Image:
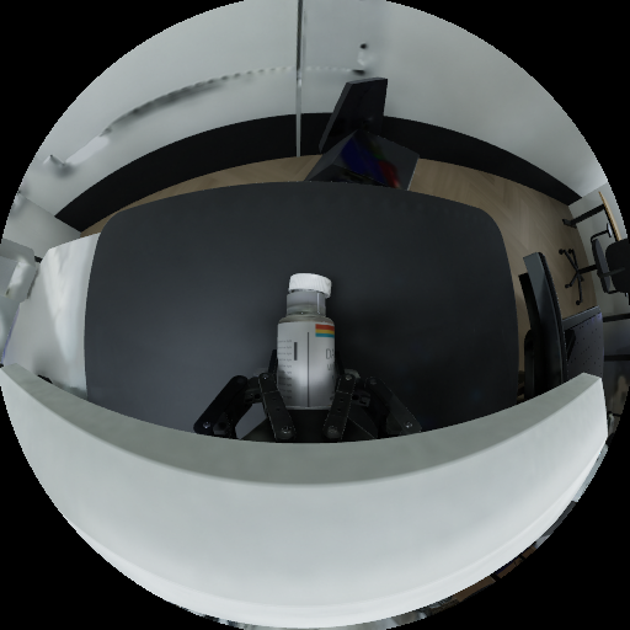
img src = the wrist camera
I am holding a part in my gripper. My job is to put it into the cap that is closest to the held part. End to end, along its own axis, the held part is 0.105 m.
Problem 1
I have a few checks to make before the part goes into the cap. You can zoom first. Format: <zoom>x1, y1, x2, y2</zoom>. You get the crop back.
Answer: <zoom>190, 240, 390, 440</zoom>
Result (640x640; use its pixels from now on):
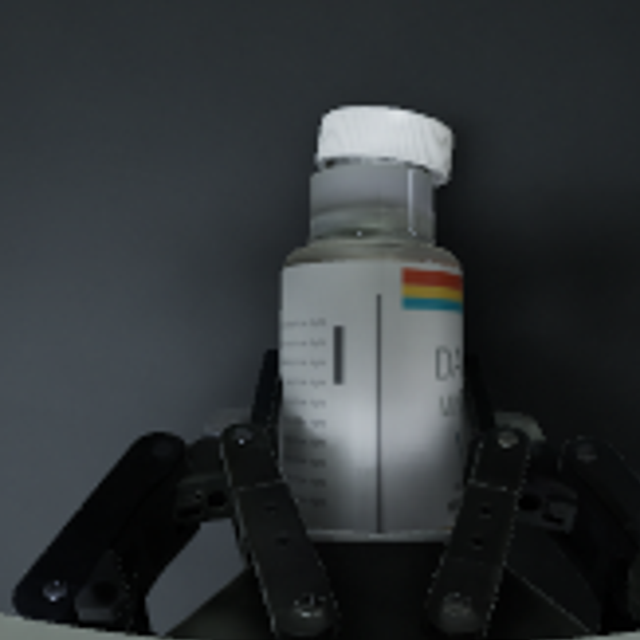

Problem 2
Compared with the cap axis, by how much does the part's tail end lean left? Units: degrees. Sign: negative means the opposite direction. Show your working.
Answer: Leading end at (372, 180)
50 mm back along its center line: (371, 355)
If it were straight, that would be at (349, 354)
The difference has a component of 22.1 px right
At about 3.59 px/mm, that's 22.1 / 3.59 = 6.2 mm
Its tail end leans asin(6.2 / 50) = 7° that way, so its leading end points left
=> -7

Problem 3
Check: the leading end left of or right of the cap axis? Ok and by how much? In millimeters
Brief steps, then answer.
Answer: Leading end at (372, 180), cap at (382, 172)
Gap along the axis ≈ 4.1 mm
Pushed straight in, it lands at (374, 166)
Its miss has a component of 8.7 px left
Scale that way ≈ 3.41 px/mm
Offset = 8.7 / 3.41 = 2.6 mm
=> Left, 2.6 mm

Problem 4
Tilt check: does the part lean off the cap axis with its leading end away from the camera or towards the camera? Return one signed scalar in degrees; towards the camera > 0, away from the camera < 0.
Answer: -3
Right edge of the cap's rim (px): (440, 180)
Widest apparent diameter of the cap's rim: 117 px
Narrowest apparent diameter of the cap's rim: 25 px
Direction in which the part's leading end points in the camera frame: [0.00, -0.99, 0.17]
